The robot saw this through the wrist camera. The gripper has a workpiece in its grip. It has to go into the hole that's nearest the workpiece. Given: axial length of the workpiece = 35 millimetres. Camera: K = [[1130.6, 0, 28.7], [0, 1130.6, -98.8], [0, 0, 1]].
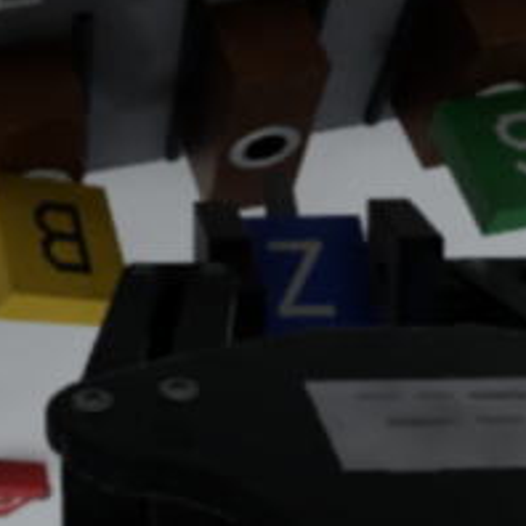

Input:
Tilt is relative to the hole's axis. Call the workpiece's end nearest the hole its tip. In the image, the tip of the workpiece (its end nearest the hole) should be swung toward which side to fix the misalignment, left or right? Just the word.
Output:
left

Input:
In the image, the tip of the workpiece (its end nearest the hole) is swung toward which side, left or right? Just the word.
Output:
right

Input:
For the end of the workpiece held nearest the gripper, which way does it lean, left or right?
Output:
left

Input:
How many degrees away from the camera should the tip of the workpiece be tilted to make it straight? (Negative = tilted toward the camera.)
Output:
-4°

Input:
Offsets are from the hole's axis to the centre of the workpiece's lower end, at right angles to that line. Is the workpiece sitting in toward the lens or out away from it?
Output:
out

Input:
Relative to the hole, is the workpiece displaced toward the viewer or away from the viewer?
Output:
Away from the viewer

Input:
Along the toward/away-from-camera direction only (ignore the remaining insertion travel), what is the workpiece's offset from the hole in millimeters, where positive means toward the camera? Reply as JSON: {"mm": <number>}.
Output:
{"mm": -2.1}
